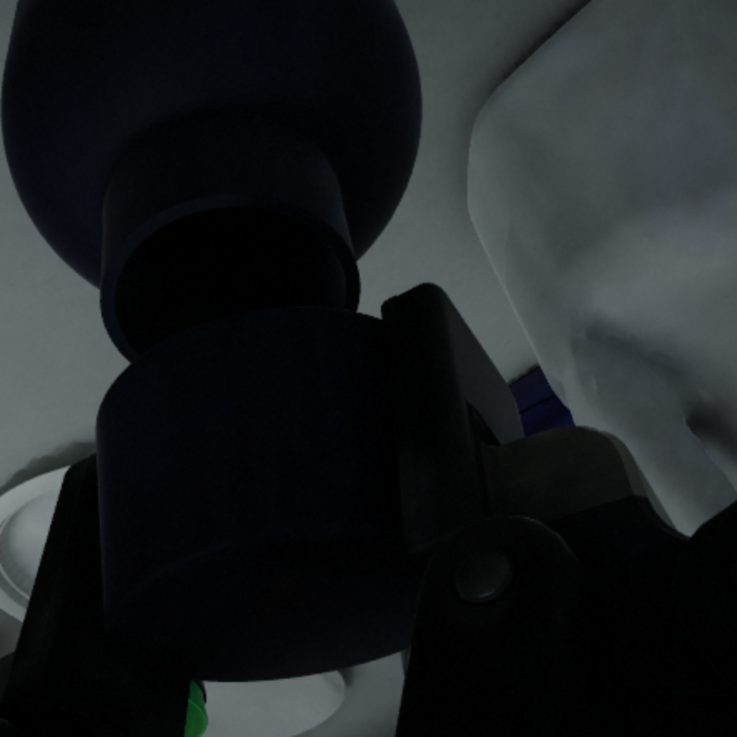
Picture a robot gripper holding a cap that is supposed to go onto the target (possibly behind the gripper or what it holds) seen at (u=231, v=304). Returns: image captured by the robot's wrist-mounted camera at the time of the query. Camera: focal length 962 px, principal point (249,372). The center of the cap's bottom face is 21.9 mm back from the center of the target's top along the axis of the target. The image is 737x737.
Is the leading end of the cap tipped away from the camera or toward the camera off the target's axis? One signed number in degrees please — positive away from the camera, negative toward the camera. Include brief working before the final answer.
Leading end at (268,414)
20 mm back along its center line: (294,563)
If it were straight, that would be at (285,550)
The difference has a component of 16.1 px away from the camera
At about 5.1 px/mm, that's 16.1 / 5.1 = 3.2 mm
Its tail end leans asin(3.2 / 20) = 9° that way, so its leading end points toward the camera
Answer: -9
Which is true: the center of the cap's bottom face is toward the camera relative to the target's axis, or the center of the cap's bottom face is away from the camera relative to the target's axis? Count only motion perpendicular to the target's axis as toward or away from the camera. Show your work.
Leading end at (268,414), target at (231,304)
Gap along the axis ≈ 21.9 mm
Pushed straight on, it lands at (253,298)
Its miss has a component of 3.4 px toward the camera
Scale that way ≈ 5.4 px/mm
Offset = 3.4 / 5.4 = 0.6 mm
Answer: toward
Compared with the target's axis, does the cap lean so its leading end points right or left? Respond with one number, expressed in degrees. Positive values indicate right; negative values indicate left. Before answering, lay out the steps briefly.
Leading end at (268,414)
20 mm back along its center line: (294,563)
If it were straight, that would be at (285,550)
The difference has a component of 7.4 px right
At about 9.07 px/mm, that's 7.4 / 9.07 = 0.8 mm
Its tail end leans asin(0.8 / 20) = 2° that way, so its leading end points left
Answer: -2
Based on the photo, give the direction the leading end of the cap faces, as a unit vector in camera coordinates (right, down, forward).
[-0.13, -0.80, 0.58]
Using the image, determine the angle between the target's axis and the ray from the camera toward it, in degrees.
41°
